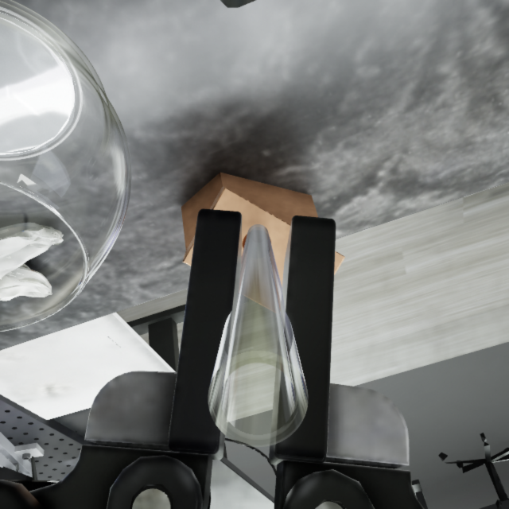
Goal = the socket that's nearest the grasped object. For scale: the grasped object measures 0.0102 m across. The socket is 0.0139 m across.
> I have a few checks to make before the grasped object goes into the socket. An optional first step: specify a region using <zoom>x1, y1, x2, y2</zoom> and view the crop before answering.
<zoom>230, 190, 330, 290</zoom>
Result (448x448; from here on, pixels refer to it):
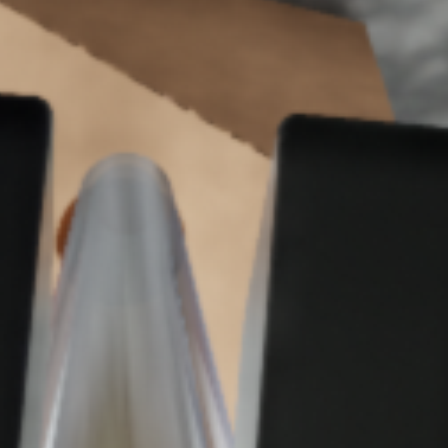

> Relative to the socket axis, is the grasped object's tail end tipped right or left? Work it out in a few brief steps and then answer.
Leading end at [125, 199]
50 mm back along its center line: [125, 245]
If it were straight, that would be at [176, 257]
The difference has a component of 50.5 px left
At about 11.46 px/mm, that's 50.5 / 11.46 = 4.4 mm
Its tail end leans asin(4.4 / 50) = 5° that way, so its leading end points right
Final answer: Left

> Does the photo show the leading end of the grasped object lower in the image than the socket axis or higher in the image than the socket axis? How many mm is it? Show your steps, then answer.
Leading end at [125, 199], socket at [121, 242]
Gap along the axis ≈ 0.6 mm
Pushed straight in, it lands at [125, 199]
Its miss has a component of 43.1 px up in the image
Scale that way ≈ 9.27 px/mm
Offset = 43.1 / 9.27 = 4.6 mm
Final answer: 4.6 mm higher

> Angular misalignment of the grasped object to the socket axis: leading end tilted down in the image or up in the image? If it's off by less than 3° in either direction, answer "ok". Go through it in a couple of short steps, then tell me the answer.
Leading end at [125, 199]
50 mm back along its center line: [125, 245]
If it were straight, that would be at [176, 257]
The difference has a component of 11.8 px up in the image
At about 11.43 px/mm, that's 11.8 / 11.43 = 1.0 mm
Its tail end leans asin(1.0 / 50) = 1° that way, so its leading end points down in the image
Final answer: ok

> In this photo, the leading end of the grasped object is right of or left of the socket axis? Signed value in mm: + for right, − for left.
0.4

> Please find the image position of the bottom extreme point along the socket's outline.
[121, 306]

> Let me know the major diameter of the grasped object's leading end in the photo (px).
95

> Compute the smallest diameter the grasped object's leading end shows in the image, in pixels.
94

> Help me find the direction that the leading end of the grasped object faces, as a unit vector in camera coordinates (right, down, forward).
[0.01, -0.12, 0.99]
